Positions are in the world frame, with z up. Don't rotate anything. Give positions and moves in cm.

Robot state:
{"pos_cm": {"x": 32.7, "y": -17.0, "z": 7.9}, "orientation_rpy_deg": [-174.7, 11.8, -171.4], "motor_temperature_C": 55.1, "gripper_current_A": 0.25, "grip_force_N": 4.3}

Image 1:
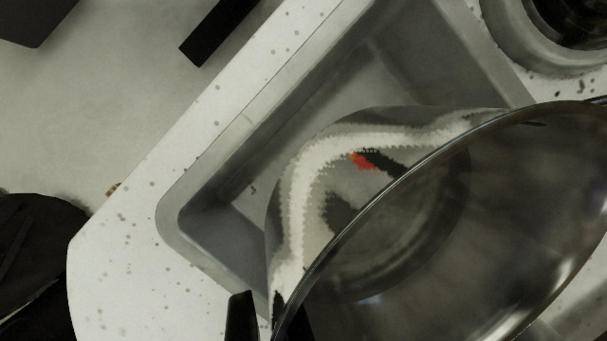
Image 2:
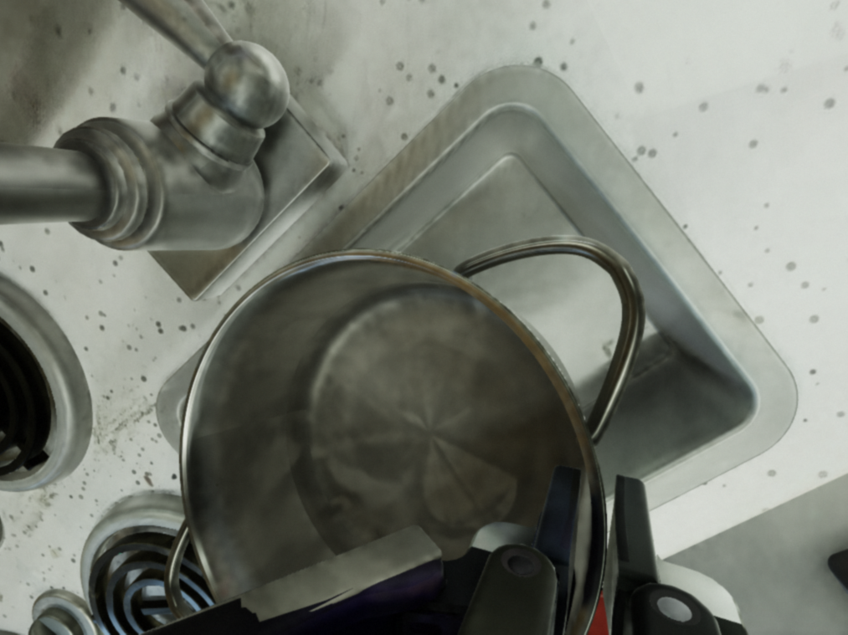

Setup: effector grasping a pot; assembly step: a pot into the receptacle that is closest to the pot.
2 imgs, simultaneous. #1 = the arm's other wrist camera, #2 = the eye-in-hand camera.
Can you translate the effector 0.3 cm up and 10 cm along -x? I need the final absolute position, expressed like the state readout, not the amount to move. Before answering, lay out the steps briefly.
Now at {"x": 32.7, "y": -17.0, "z": 7.9}
Move by {"x": -10.0, "y": 0.0, "z": 0.3}
x: 32.7 - 10.0 = 22.7
y: -17.0 + 0.0 = -17.0
z: 7.9 + 0.3 = 8.2
Final answer: {"x": 22.7, "y": -17.0, "z": 8.2}
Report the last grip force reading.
4.3 N
